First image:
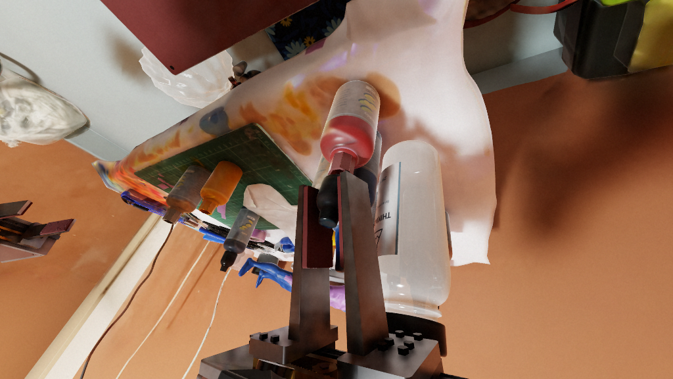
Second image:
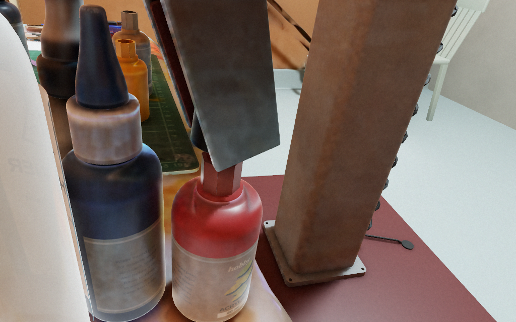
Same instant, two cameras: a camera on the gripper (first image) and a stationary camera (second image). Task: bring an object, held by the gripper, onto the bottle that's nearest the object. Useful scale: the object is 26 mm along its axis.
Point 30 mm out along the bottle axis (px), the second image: [229, 72]
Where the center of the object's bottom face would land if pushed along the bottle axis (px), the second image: [217, 155]
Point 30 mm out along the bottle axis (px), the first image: [329, 221]

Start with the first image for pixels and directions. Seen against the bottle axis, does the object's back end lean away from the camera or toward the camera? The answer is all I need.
Toward

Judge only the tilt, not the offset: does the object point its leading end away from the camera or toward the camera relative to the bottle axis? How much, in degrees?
Away, 4.9°
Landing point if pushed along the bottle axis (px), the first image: [339, 177]
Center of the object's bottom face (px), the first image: [338, 185]

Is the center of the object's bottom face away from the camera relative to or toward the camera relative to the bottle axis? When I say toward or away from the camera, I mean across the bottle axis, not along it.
Away
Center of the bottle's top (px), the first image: [340, 175]
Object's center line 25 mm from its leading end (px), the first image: [328, 222]
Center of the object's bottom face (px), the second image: [218, 141]
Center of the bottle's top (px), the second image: [222, 156]
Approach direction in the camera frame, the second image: [-0.12, 0.85, 0.52]
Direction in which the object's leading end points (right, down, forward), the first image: [0.20, -0.76, 0.61]
